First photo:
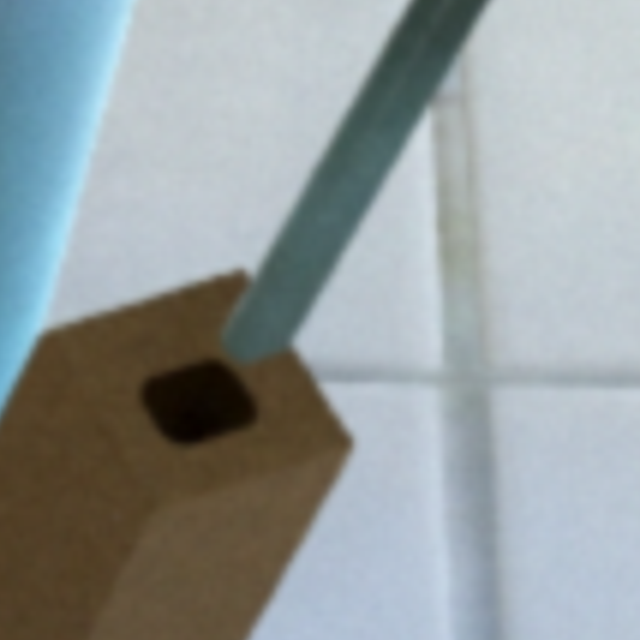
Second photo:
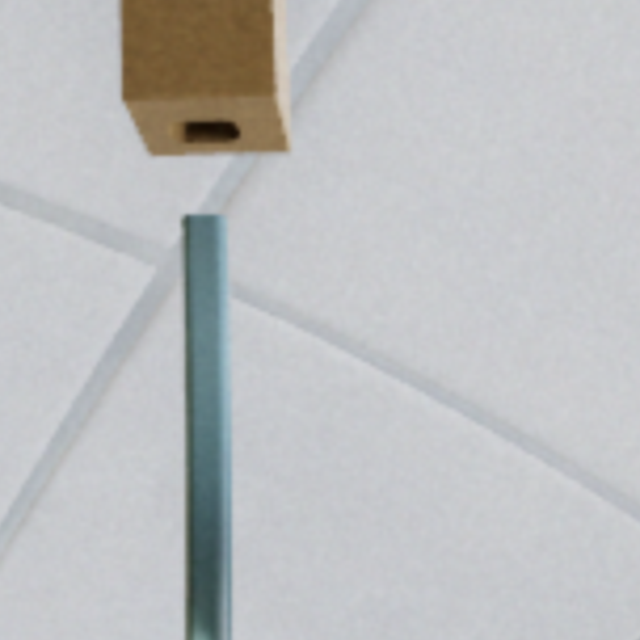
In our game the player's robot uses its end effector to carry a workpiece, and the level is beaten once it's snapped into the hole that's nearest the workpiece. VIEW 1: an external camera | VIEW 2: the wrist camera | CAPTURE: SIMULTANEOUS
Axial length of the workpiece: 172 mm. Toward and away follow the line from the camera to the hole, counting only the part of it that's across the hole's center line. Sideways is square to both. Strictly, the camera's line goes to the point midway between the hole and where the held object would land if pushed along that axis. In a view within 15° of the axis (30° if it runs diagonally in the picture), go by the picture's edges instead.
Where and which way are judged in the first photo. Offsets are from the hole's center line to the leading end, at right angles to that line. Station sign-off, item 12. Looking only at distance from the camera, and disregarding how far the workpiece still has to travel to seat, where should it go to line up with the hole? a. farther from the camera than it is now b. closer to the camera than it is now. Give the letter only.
a
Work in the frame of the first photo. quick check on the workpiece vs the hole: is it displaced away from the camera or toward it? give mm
toward the camera, 1.5 mm
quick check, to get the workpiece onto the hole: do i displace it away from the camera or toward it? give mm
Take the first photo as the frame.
away from the camera, 1.5 mm
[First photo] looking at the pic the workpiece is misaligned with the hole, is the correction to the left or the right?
to the left
